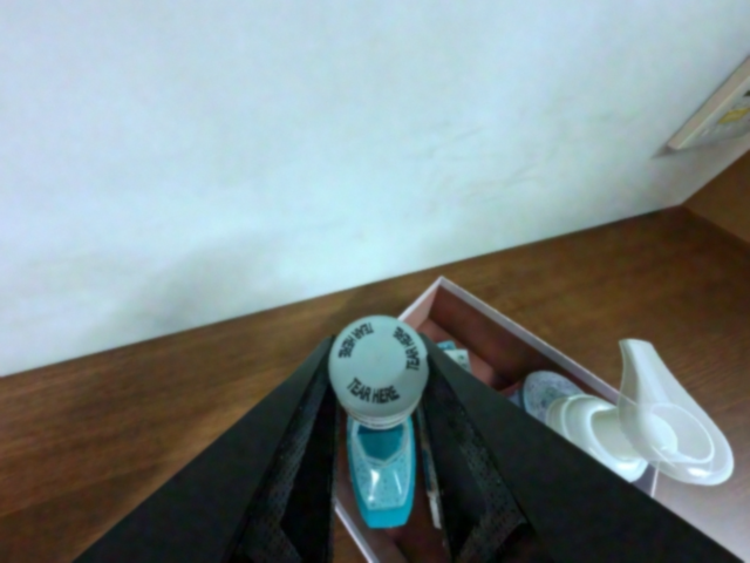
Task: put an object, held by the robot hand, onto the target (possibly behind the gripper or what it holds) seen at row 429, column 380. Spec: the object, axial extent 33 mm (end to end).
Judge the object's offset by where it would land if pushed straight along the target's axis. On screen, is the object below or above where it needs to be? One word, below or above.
above
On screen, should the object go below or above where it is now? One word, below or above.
below
